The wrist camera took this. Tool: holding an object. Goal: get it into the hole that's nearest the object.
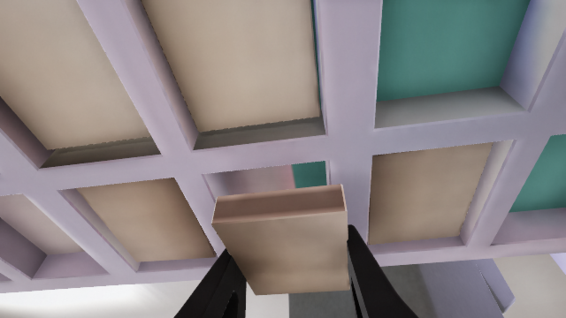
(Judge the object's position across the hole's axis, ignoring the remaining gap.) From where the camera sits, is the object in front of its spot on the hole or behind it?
in front
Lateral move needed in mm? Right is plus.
-5 mm
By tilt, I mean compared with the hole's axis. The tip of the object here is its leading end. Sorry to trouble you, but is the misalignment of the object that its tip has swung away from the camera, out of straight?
No
